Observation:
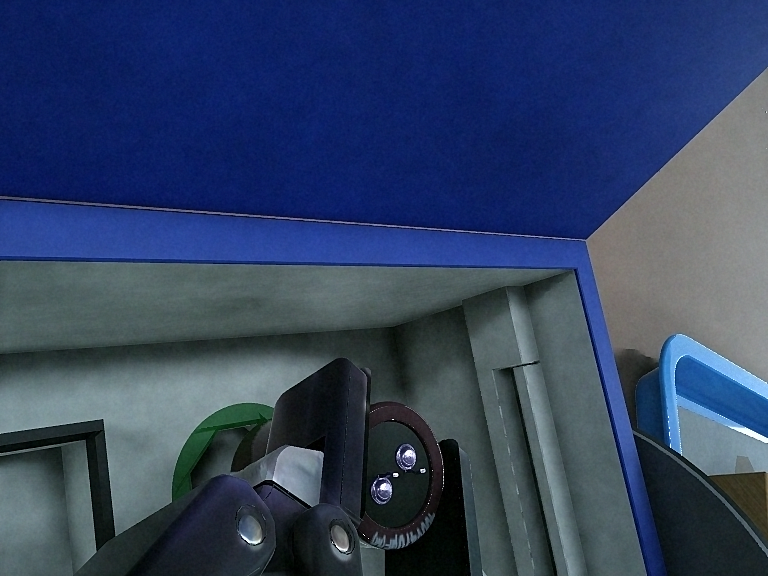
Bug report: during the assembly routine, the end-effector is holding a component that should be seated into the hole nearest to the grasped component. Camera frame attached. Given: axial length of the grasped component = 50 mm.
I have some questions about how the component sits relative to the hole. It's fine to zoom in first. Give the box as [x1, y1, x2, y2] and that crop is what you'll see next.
[150, 246, 480, 576]
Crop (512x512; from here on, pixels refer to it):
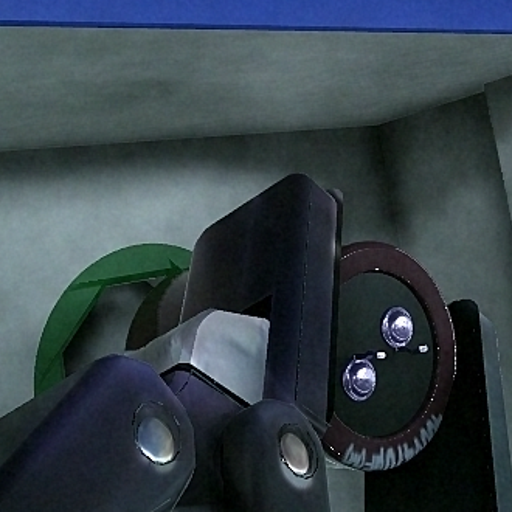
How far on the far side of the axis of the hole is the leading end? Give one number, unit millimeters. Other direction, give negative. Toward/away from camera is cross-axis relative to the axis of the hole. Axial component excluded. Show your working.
Leading end at (201, 356), hole at (157, 372)
Gap along the axis ≈ 6.4 mm
Pushed straight in, it lands at (181, 358)
Its miss has a component of 24.7 px away from the camera
Scale that way ≈ 5.09 px/mm
Offset = 24.7 / 5.09 = 4.9 mm
So: 4.9
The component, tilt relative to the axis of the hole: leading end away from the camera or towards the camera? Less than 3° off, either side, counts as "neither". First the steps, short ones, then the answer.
Leading end at (201, 356)
50 mm back along its center line: (400, 352)
If it were straight, that would be at (403, 337)
The difference has a component of 4.3 px towards the camera
At about 5.41 px/mm, that's 4.3 / 5.41 = 0.8 mm
Its back end leans asin(0.8 / 50) = 1° that way, so its leading end points away from the camera
So: neither
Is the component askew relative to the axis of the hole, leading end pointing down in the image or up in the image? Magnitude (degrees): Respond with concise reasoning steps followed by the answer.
Leading end at (201, 356)
50 mm back along its center line: (400, 352)
If it were straight, that would be at (403, 337)
The difference has a component of 13.8 px down in the image
At about 7.71 px/mm, that's 13.8 / 7.71 = 1.8 mm
Its back end leans asin(1.8 / 50) = 2° that way, so its leading end points up in the image
So: 2° up
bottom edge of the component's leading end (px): (203, 451)
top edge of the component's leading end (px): (199, 265)
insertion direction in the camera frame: [-0.66, 0.25, 0.71]
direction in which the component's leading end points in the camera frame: [-0.65, 0.22, 0.73]
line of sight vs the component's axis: 32°
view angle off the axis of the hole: 30°
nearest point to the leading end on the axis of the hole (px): (177, 371)
